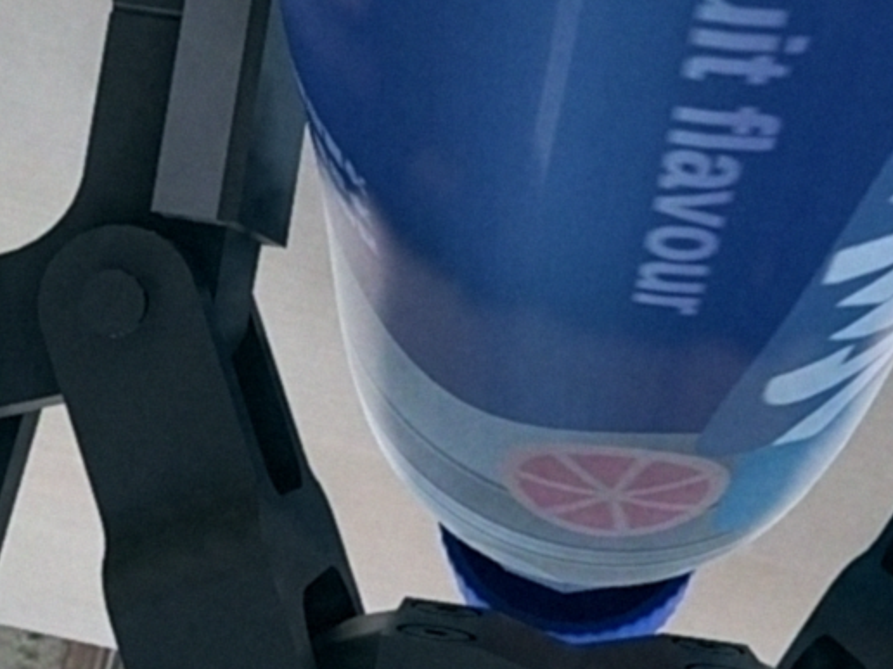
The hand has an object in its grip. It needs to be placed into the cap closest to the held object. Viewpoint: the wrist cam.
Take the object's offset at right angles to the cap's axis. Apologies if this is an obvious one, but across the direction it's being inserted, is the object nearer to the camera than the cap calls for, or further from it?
further

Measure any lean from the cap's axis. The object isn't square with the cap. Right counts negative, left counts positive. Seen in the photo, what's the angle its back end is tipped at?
-3°

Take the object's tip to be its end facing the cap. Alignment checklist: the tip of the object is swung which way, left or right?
left
